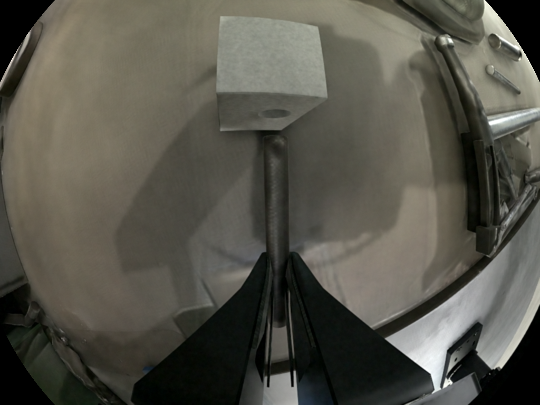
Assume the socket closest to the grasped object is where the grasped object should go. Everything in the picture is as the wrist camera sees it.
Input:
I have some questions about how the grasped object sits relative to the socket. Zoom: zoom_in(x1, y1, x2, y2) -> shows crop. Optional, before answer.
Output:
zoom_in(200, 80, 360, 240)
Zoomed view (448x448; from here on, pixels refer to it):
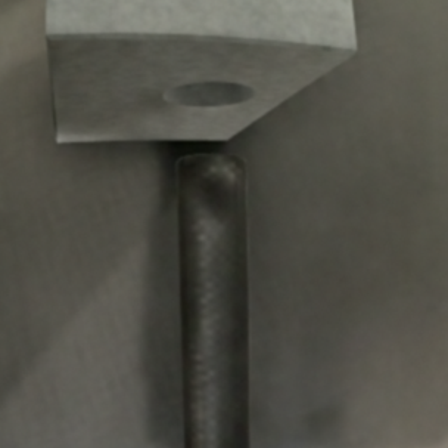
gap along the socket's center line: 11.5 mm
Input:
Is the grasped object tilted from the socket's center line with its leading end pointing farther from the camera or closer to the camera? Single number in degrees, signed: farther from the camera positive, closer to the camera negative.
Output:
0
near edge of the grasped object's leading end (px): (210, 152)
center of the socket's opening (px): (209, 95)
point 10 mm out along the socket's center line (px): (211, 153)
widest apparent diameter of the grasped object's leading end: 70 px
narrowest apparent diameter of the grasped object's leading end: 12 px
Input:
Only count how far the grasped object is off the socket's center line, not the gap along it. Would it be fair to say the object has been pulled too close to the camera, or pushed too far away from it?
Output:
pulled
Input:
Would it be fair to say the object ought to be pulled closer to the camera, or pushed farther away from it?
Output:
pushed
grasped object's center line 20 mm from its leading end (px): (214, 286)
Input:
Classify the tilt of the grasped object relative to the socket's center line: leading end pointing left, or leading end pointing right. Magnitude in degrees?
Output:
1° right
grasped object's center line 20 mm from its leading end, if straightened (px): (215, 286)
